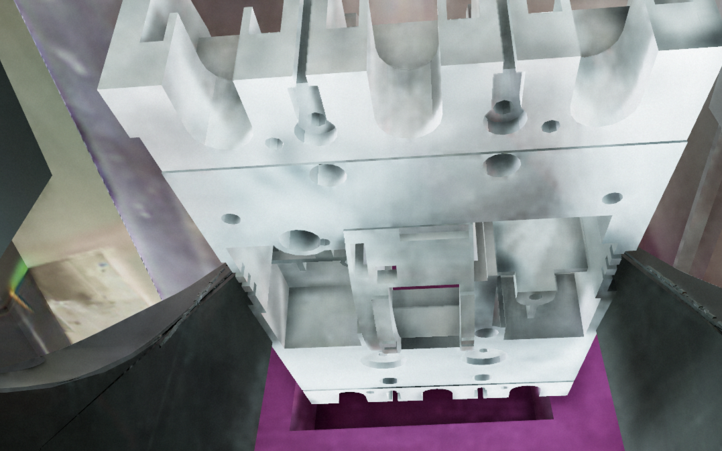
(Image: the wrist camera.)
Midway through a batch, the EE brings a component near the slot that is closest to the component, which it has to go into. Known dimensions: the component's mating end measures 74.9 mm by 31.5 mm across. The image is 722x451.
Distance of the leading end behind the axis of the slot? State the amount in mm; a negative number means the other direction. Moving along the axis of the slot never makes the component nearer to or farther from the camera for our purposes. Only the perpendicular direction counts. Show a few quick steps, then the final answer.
Leading end at (435, 350), slot at (418, 376)
Gap along the axis ≈ 8.9 mm
Pushed straight in, it lands at (437, 367)
Its miss has a component of 7.5 px away from the viewer
Scale that way ≈ 2.63 px/mm
Offset = 7.5 / 2.63 = 2.9 mm
Answer: 2.9

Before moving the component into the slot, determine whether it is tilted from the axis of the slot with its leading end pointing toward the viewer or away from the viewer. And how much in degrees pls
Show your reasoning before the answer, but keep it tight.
If it were straight, the component would be seen about 37° from end-on
It's seen about 21° from end-on
Its rear end leans 37 - 21 = 16° toward the viewer, so its leading end points away from the viewer
Answer: 16° away

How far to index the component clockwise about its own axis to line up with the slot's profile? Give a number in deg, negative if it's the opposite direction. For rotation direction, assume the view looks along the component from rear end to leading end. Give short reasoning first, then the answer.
Across its leading end, its midline runs from (314, 355) to (560, 345)
Matched to the slot, that would run from (314, 357) to (560, 343)
So it's rolled about 1° clockwise
Answer: -1

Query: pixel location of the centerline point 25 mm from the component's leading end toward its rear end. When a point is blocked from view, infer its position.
(432, 316)

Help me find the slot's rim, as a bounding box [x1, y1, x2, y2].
[289, 327, 553, 431]

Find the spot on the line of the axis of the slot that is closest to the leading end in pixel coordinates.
(416, 359)
